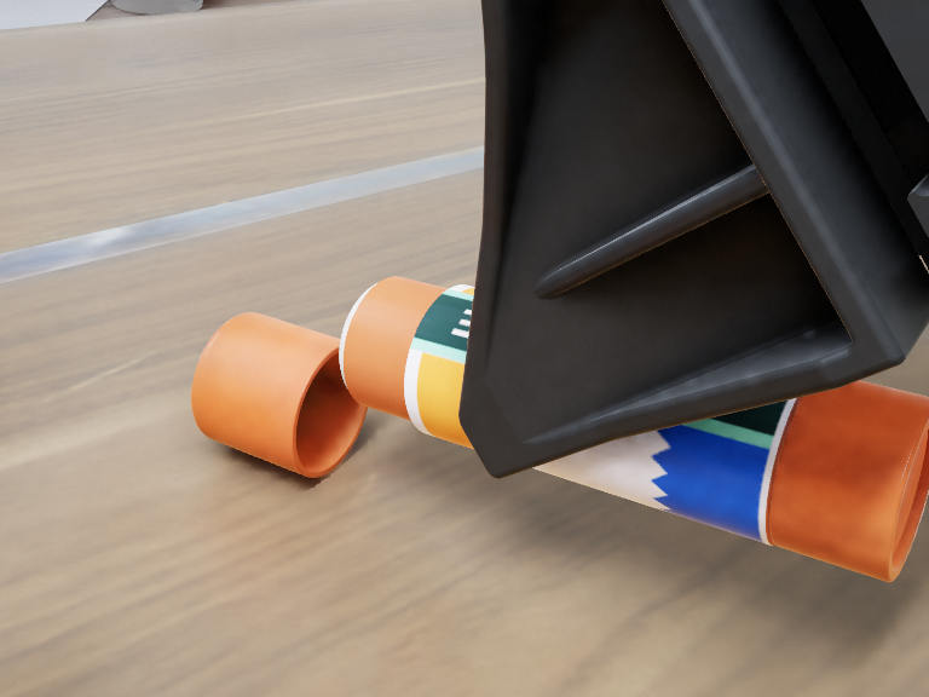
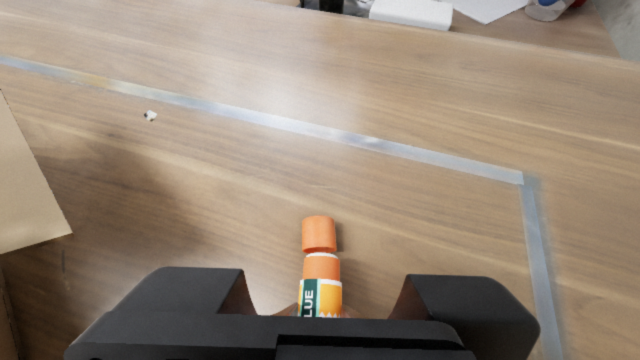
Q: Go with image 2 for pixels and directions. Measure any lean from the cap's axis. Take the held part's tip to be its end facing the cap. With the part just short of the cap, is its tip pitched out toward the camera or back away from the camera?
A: Back away from the camera
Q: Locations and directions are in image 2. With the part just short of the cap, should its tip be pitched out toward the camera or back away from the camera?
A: Out toward the camera
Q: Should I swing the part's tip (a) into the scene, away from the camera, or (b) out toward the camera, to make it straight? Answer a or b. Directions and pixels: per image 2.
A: b
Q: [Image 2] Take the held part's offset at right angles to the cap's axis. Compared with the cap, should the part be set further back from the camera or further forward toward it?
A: Further back
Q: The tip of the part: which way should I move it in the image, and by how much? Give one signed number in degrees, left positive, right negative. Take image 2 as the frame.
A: 4.7°
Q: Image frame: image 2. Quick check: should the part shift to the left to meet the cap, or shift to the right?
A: It should shift to the left.
